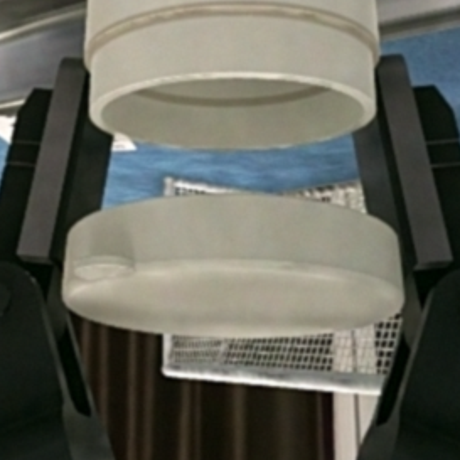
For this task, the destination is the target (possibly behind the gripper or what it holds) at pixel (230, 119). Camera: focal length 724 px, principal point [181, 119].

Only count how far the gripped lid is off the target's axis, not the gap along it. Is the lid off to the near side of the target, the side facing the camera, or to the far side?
far

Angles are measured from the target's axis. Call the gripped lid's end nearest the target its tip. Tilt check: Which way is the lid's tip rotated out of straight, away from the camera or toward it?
The tip is rotated 10.4° away from the camera.

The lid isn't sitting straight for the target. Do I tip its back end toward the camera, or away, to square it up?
Away
